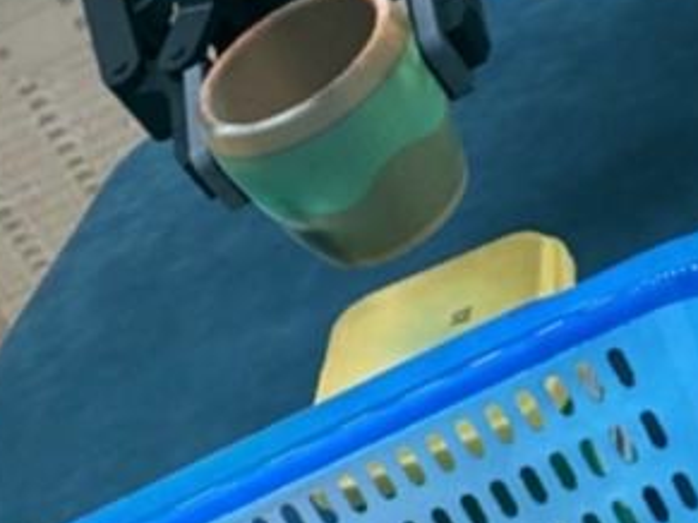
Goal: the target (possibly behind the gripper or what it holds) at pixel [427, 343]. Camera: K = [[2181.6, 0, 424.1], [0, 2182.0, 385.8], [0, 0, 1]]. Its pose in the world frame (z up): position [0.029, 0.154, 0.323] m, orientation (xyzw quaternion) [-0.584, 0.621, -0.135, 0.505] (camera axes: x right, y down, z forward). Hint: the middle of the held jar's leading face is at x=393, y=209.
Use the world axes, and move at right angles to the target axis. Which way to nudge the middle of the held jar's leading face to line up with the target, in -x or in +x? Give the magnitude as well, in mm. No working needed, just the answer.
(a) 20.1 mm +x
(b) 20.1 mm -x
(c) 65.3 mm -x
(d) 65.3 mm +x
b
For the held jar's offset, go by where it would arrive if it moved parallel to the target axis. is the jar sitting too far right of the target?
yes
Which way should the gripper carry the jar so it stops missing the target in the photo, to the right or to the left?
It should carry it to the left.
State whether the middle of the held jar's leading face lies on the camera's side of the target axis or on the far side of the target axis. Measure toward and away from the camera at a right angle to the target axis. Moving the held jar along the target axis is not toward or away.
far side
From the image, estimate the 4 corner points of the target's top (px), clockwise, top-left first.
x=333, y=307, x=545, y=217, x=536, y=385, x=297, y=481
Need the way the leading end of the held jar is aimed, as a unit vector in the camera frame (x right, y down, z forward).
[0.48, 0.67, 0.57]
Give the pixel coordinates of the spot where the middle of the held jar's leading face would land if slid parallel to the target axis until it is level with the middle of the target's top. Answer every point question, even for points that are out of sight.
x=447, y=298
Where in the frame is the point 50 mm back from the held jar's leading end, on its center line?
x=296, y=65
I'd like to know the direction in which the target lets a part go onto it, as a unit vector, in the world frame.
[0.00, 0.00, -1.00]
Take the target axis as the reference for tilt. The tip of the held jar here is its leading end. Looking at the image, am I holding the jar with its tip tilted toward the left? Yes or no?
No
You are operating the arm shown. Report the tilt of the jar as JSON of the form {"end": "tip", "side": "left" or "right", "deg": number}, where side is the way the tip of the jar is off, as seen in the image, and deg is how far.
{"end": "tip", "side": "right", "deg": 3}
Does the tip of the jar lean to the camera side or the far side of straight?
It leans to the far side, by 8°.
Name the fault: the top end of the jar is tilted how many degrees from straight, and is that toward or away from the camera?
8 degrees toward the camera
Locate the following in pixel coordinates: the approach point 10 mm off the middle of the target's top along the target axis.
x=409, y=313
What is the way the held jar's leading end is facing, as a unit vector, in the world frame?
[0.14, 0.02, -0.99]
